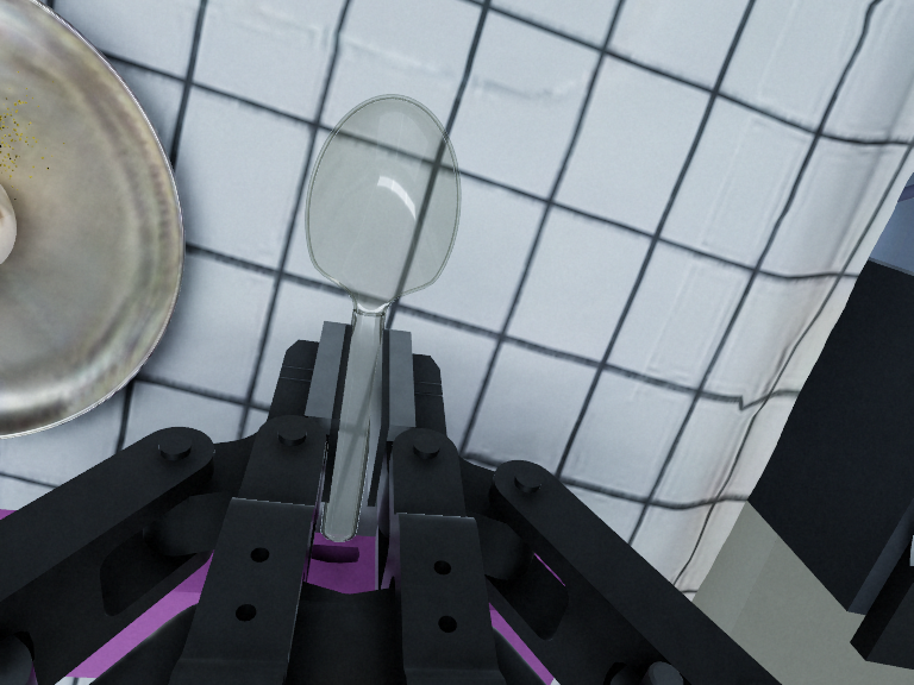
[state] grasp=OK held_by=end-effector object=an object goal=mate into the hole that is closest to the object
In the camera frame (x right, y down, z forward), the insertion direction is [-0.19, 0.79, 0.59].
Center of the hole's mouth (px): [334, 554]
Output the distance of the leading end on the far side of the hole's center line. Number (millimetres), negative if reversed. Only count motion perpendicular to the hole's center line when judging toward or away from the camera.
+2
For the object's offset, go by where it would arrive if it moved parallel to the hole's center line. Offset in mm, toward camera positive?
-2 mm
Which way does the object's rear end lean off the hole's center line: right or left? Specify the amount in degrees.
0°
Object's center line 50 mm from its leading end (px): [353, 422]
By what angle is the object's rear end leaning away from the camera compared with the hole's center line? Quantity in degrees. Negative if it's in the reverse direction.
-1
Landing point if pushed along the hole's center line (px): [336, 548]
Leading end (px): [337, 541]
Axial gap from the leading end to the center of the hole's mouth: 3 mm
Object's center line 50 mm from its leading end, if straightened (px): [354, 420]
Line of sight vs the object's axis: 36°
